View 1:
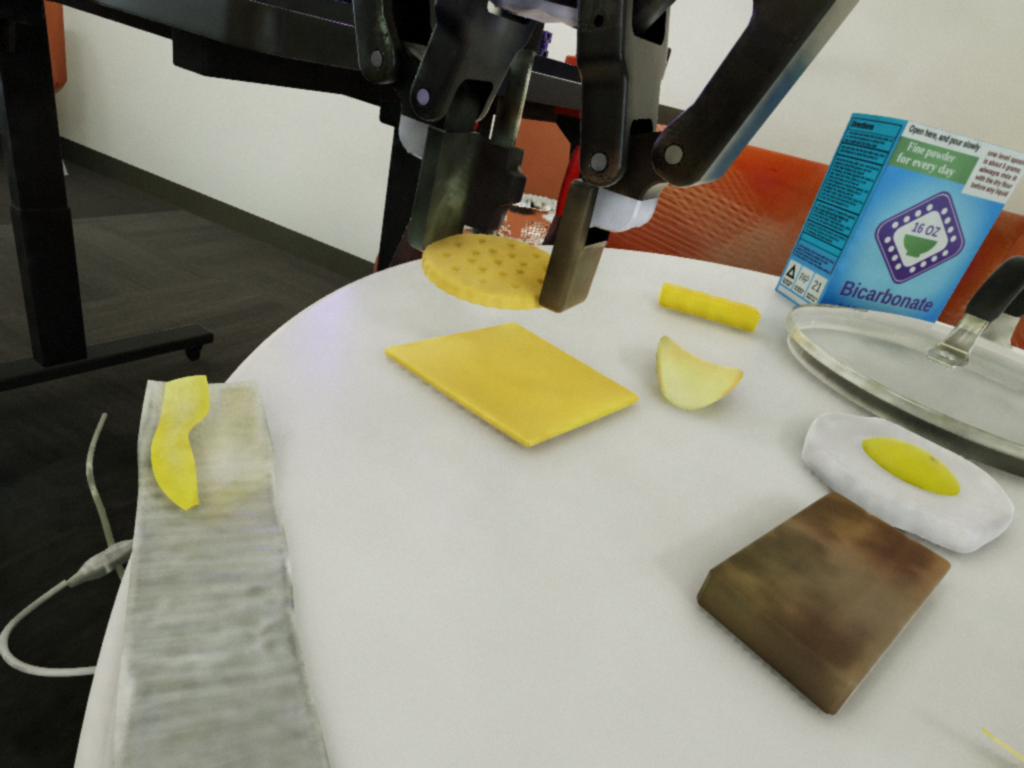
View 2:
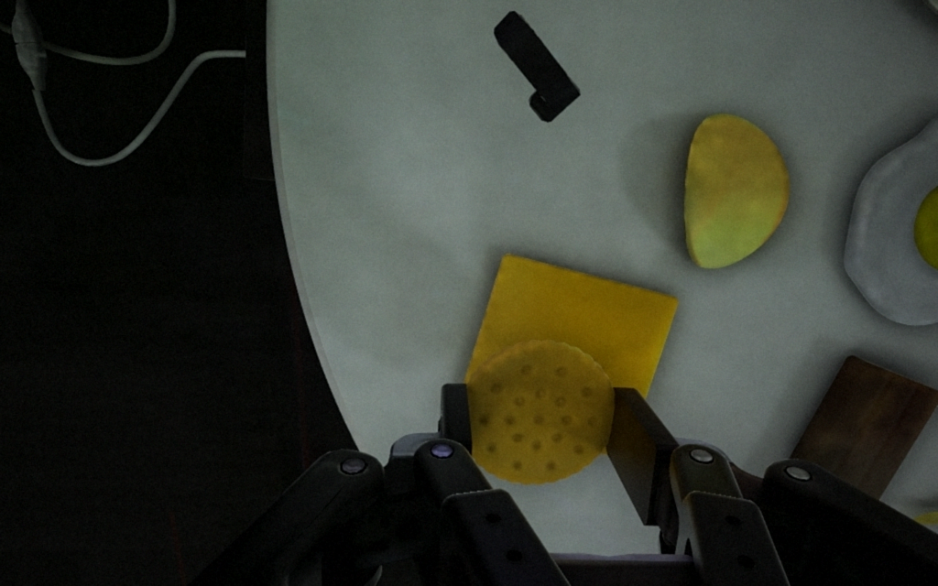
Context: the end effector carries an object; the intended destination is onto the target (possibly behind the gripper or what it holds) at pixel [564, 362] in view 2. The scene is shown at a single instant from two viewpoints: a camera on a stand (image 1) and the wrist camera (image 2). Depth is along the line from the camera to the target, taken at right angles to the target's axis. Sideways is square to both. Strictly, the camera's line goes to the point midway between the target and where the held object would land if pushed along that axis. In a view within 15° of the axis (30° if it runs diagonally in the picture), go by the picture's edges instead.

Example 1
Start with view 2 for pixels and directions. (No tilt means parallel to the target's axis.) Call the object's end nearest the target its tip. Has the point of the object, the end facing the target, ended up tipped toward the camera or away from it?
Toward the camera
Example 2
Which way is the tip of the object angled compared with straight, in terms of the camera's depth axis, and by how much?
Toward the camera, 7°
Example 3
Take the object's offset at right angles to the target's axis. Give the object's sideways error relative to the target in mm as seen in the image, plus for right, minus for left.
-14.8 mm
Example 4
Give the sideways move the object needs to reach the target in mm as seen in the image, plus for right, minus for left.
+14.8 mm
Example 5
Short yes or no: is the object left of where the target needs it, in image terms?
Yes
